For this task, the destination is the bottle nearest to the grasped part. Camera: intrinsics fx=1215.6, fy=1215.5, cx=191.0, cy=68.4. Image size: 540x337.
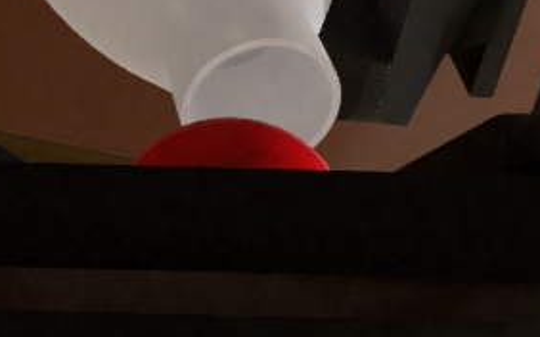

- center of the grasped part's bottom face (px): (229, 218)
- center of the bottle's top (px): (261, 108)
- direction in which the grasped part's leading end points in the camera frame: [0.03, -0.40, 0.92]
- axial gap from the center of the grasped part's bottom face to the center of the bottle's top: 21.0 mm
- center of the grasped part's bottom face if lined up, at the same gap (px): (297, 199)
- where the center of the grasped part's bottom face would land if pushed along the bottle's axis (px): (200, 125)
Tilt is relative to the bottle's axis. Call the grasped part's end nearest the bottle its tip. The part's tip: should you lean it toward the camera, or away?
toward
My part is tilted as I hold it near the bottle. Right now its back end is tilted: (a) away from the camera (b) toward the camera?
b
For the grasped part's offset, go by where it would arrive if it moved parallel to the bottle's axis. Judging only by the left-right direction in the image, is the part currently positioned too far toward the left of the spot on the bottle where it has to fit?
Yes
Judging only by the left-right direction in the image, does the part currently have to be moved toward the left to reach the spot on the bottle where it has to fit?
No
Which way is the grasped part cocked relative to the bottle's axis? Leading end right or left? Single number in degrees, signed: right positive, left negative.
8
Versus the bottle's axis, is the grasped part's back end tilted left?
yes
